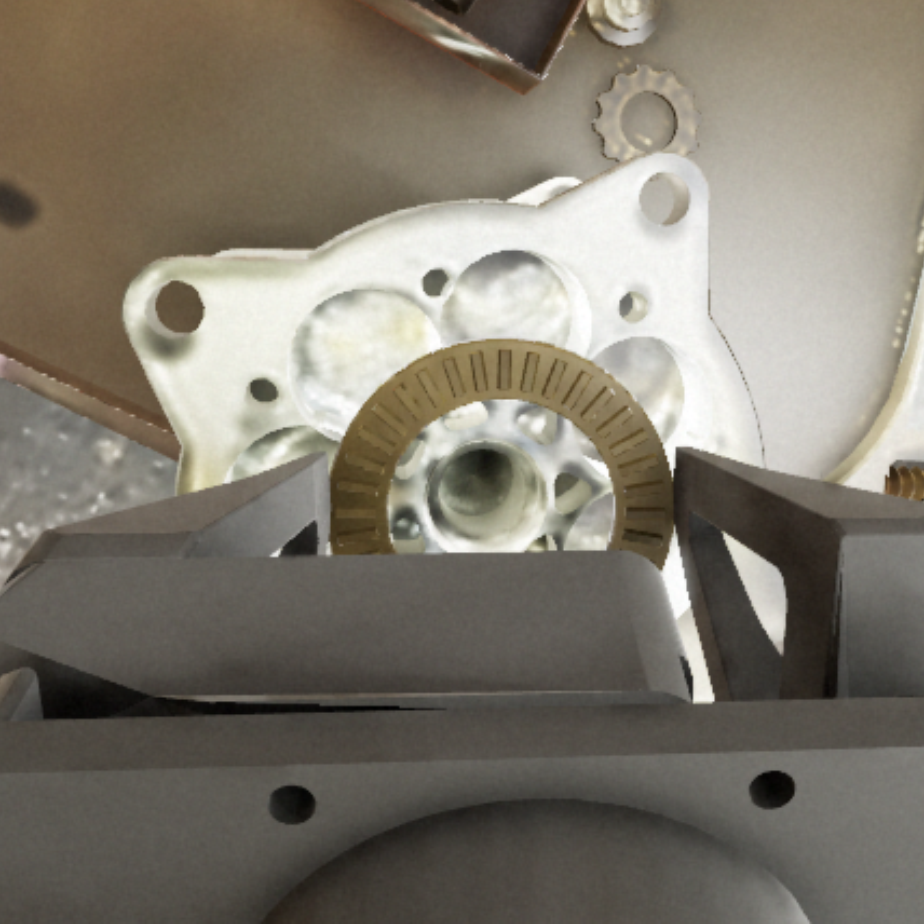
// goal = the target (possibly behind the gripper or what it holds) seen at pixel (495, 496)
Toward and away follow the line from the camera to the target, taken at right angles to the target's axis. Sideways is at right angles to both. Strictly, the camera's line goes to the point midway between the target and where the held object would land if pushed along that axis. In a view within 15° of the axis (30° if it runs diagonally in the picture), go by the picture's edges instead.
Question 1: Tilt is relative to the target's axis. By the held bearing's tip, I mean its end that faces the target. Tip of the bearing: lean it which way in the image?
Left
